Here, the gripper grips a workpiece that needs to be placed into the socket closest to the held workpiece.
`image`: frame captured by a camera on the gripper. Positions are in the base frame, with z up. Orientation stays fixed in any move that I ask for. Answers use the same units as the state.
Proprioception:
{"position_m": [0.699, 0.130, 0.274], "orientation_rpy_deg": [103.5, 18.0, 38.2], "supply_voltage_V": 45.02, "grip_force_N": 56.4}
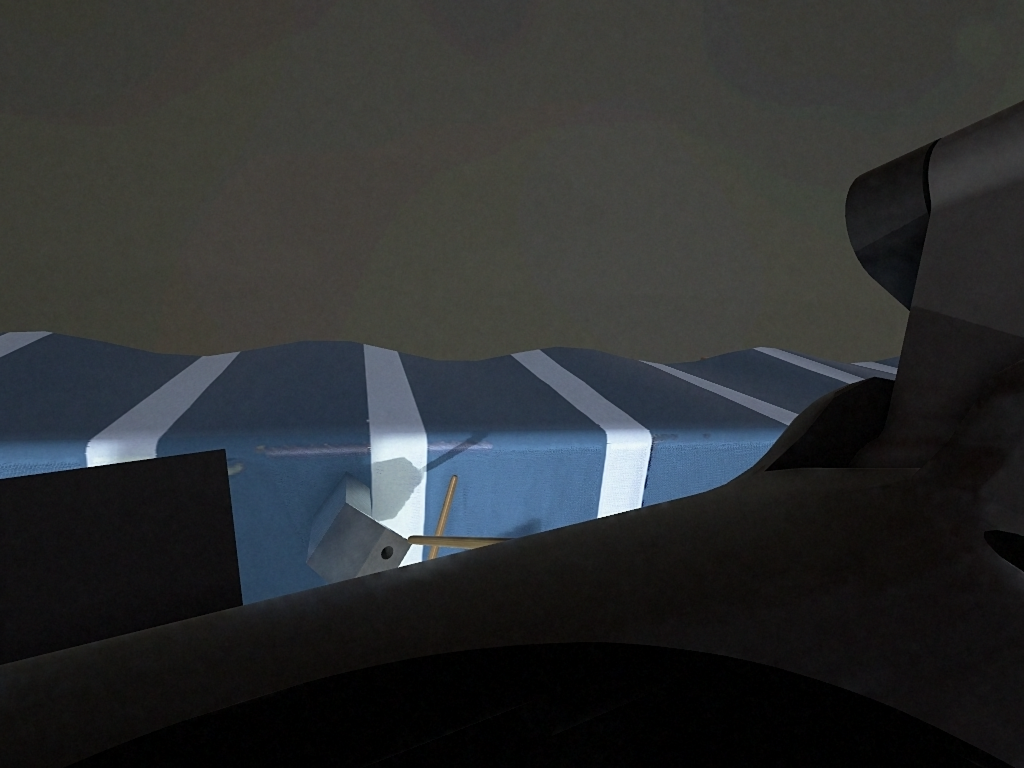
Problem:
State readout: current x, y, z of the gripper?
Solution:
[0.699, 0.130, 0.274]
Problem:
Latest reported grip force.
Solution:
56.4 N
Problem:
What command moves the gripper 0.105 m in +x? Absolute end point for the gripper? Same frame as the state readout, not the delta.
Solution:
[0.804, 0.130, 0.274]
